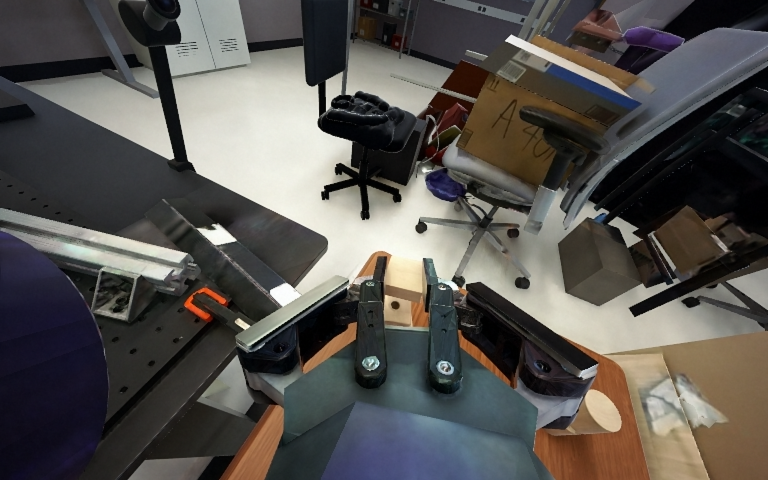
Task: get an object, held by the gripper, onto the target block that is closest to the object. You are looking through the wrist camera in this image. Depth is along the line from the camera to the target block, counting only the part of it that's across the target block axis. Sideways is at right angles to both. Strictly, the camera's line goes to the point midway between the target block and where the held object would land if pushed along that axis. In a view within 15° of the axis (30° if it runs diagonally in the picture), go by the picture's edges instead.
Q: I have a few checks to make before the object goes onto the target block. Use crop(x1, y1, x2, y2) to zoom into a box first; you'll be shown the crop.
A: crop(360, 260, 460, 360)
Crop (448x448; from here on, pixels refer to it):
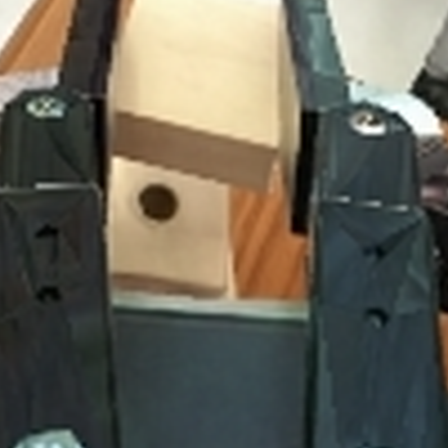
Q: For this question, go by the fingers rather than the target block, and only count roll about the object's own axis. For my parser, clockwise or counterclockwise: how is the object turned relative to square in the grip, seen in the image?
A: clockwise
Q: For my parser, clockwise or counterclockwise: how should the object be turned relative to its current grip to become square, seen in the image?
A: counterclockwise
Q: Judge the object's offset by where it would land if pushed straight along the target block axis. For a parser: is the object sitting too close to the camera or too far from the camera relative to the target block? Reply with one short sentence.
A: It is too far from the camera.
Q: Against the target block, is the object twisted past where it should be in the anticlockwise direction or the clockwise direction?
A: clockwise
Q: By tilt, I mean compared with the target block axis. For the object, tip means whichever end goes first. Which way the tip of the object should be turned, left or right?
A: It should be turned to the left.
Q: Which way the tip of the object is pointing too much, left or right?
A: It points too much to the right.
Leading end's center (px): (201, 106)
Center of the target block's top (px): (159, 202)
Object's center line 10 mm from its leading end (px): (203, 71)
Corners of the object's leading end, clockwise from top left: (141, 27), (298, 61), (270, 197), (96, 154)
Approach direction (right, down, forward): [-0.17, 0.65, 0.74]
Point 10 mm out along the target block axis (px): (170, 179)
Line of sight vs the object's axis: 36°
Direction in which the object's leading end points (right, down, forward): [0.02, 0.72, 0.70]
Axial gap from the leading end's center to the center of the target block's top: 35 mm
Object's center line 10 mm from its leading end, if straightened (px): (215, 76)
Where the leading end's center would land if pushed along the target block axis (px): (160, 196)
